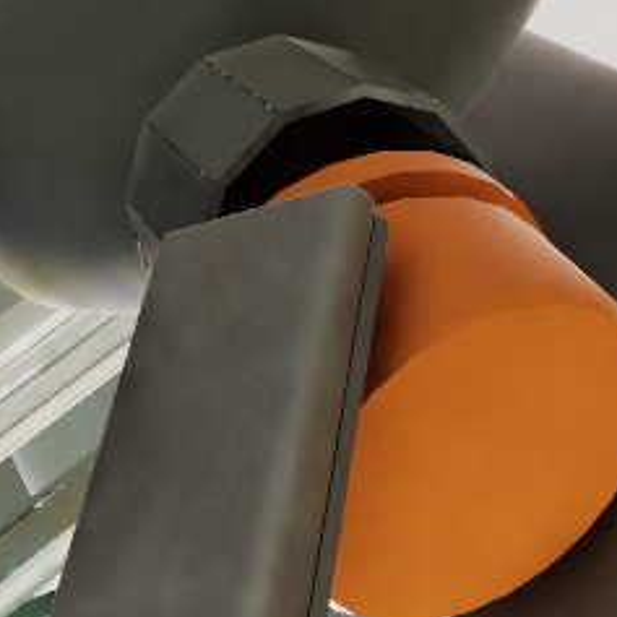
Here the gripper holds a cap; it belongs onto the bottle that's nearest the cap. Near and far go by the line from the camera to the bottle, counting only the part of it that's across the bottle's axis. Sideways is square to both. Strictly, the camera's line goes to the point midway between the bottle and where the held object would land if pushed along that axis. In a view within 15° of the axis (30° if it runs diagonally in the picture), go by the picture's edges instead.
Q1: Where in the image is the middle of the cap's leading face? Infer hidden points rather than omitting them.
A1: [368, 328]
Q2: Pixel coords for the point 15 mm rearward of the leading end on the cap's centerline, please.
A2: [428, 400]
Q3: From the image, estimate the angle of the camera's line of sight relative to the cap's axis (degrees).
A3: 43
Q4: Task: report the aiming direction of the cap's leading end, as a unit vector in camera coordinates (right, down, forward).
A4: [-0.53, -0.52, 0.67]
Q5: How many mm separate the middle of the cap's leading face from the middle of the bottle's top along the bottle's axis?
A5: 5.2 mm
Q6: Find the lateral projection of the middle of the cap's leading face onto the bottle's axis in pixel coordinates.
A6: [377, 268]
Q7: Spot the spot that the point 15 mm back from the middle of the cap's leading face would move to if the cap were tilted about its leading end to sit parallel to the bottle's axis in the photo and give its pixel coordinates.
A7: [429, 383]
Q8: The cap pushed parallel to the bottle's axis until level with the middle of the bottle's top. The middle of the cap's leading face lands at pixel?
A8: [348, 310]
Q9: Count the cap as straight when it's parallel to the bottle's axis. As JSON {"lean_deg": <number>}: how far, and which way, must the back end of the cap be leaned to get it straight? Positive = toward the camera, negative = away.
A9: {"lean_deg": 6}
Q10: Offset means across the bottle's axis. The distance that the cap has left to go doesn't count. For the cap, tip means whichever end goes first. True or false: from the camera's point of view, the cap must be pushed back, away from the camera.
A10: False
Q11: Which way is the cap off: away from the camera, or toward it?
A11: away
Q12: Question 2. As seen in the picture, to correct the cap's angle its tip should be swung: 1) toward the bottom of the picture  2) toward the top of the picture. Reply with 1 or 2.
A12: 1
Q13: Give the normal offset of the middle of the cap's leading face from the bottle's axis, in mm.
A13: 7.5
